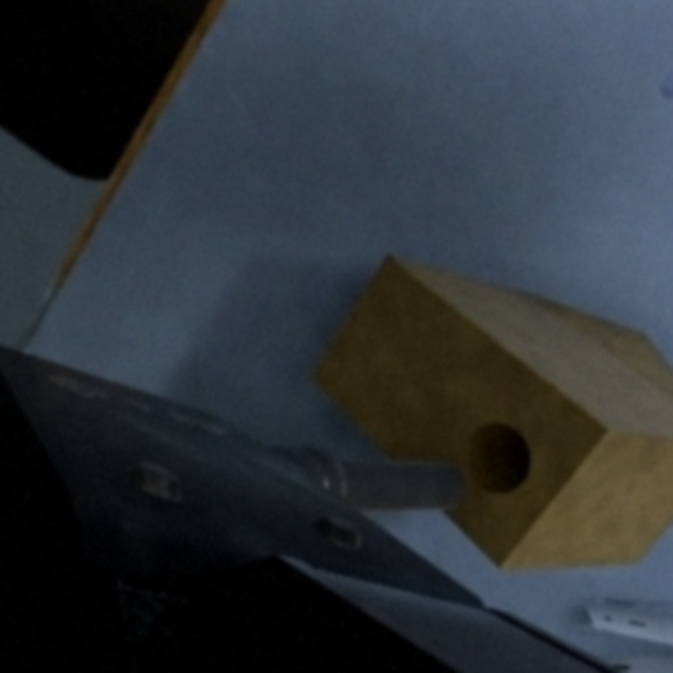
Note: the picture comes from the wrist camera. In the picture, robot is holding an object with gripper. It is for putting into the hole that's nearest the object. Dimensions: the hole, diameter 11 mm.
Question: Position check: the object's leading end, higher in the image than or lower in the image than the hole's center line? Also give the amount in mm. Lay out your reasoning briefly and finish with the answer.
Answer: Leading end at (449, 486), hole at (497, 458)
Gap along the axis ≈ 13.8 mm
Pushed straight in, it lands at (501, 488)
Its miss has a component of 30.0 px down in the image
Scale that way ≈ 6.55 px/mm
Offset = 30.0 / 6.55 = 4.6 mm
Final answer: Lower, 4.6 mm

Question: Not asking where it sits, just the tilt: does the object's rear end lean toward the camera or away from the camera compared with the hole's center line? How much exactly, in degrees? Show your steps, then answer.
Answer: Leading end at (449, 486)
20 mm back along its center line: (365, 485)
If it were straight, that would be at (363, 482)
The difference has a component of 2.4 px toward the camera
At about 6.2 px/mm, that's 2.4 / 6.2 = 0.4 mm
Its rear end leans asin(0.4 / 20) = 1° that way, so its leading end points away from the camera
Final answer: Toward, 1°

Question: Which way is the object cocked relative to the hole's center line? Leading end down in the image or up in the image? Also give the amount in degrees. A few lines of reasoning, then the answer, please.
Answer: Leading end at (449, 486)
20 mm back along its center line: (365, 485)
If it were straight, that would be at (363, 482)
The difference has a component of 3.4 px down in the image
At about 7.63 px/mm, that's 3.4 / 7.63 = 0.4 mm
Its rear end leans asin(0.4 / 20) = 1° that way, so its leading end points up in the image
Final answer: Up, 1°

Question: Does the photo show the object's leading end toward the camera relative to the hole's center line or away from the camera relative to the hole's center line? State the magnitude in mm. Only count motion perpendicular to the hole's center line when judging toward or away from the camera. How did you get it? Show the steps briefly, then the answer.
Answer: Leading end at (449, 486), hole at (497, 458)
Gap along the axis ≈ 13.8 mm
Pushed straight in, it lands at (501, 488)
Its miss has a component of 4.0 px toward the camera
Scale that way ≈ 6.03 px/mm
Offset = 4.0 / 6.03 = 0.7 mm
Final answer: Toward, 0.7 mm

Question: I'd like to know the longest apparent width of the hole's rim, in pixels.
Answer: 72 px

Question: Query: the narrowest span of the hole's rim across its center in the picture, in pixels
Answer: 65 px

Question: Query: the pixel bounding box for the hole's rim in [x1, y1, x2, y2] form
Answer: [465, 422, 530, 494]

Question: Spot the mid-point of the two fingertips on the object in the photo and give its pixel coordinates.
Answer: (57, 462)

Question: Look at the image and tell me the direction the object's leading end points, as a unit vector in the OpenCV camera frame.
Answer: [0.78, 0.12, 0.62]
